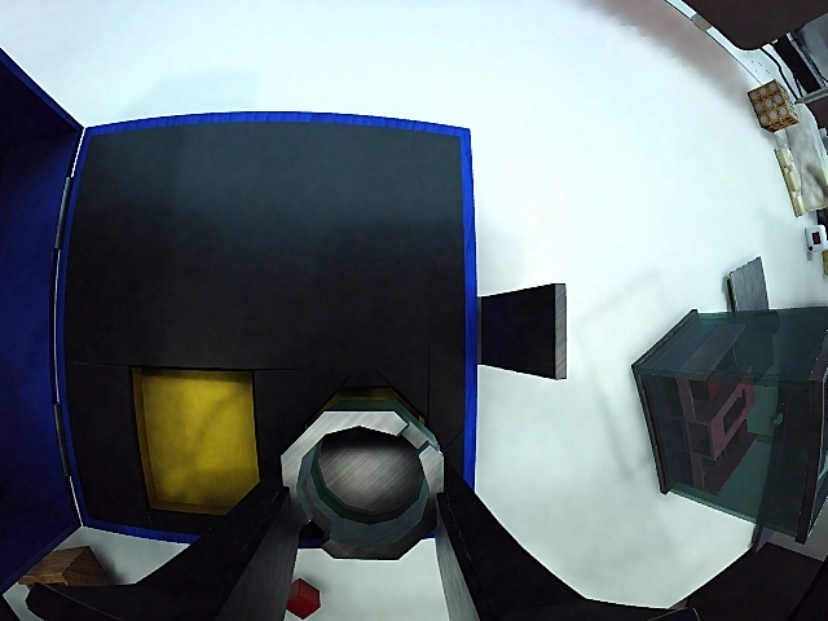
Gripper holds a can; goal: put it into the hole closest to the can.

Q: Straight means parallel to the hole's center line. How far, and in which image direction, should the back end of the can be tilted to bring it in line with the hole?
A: 10° to the right

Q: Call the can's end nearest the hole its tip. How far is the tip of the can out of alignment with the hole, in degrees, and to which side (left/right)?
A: 10 degrees, right

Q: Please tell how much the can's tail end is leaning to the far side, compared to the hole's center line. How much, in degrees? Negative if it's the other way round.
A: -9

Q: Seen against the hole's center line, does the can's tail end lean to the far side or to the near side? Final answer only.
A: Near side

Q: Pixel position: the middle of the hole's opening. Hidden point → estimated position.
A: [366, 448]

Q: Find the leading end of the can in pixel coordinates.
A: [370, 461]

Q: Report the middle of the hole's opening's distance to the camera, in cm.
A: 13.7 cm

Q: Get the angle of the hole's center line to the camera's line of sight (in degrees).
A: 20

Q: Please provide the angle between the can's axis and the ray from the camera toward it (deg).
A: 16

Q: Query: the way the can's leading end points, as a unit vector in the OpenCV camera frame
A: [-0.03, 0.14, 0.99]

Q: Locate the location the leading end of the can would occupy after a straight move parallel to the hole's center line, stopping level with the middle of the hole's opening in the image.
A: [366, 449]

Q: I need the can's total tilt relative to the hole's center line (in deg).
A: 14
